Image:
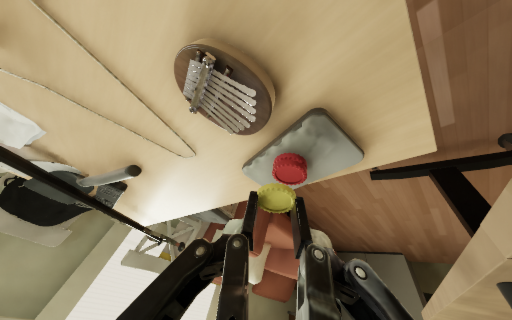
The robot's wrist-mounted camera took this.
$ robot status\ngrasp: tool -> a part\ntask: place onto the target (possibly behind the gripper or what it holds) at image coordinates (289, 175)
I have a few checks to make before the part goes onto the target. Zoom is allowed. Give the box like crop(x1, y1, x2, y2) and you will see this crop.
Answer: crop(210, 130, 310, 230)
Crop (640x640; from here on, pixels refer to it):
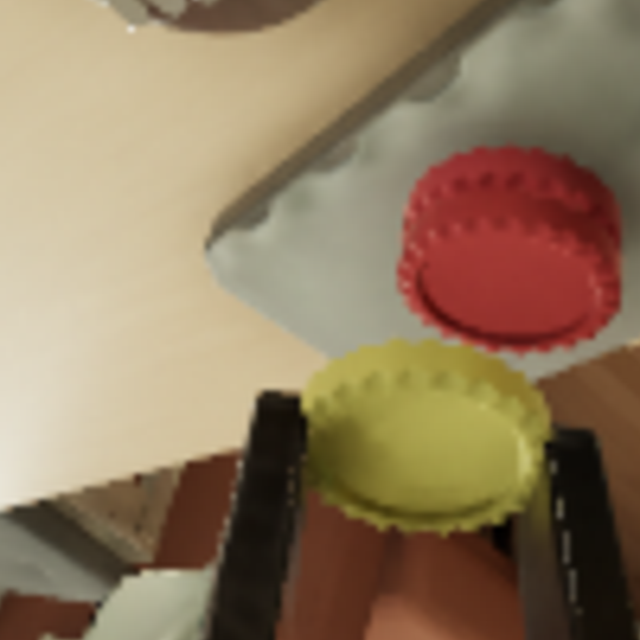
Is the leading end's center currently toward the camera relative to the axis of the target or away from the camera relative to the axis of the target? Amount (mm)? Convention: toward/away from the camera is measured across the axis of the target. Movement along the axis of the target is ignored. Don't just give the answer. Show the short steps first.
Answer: Leading end at (420, 422), target at (505, 294)
Gap along the axis ≈ 25.0 mm
Pushed straight on, it lands at (444, 268)
Its miss has a component of 16.7 px toward the camera
Scale that way ≈ 4.23 px/mm
Offset = 16.7 / 4.23 = 3.9 mm
Answer: Toward, 3.9 mm
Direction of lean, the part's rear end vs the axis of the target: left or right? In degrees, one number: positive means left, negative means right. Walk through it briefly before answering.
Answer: Leading end at (420, 422)
10 mm back along its center line: (419, 490)
If it were straight, that would be at (409, 495)
The difference has a component of 9.4 px right
At about 8.48 px/mm, that's 9.4 / 8.48 = 1.1 mm
Its rear end leans asin(1.1 / 10) = 6° that way, so its leading end points left
Answer: -6
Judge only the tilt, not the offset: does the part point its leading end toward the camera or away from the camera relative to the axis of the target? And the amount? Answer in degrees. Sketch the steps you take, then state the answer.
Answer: Leading end at (420, 422)
10 mm back along its center line: (419, 490)
If it were straight, that would be at (409, 495)
The difference has a component of 5.9 px toward the camera
At about 3.73 px/mm, that's 5.9 / 3.73 = 1.6 mm
Its rear end leans asin(1.6 / 10) = 9° that way, so its leading end points away from the camera
Answer: Away, 9°
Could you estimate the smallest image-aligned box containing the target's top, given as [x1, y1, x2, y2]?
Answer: [397, 220, 621, 356]
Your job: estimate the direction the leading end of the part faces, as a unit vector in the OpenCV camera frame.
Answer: [0.12, -0.62, 0.78]
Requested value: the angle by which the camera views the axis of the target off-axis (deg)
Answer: 53°
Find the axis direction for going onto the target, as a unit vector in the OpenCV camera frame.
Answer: [0.22, -0.73, 0.65]
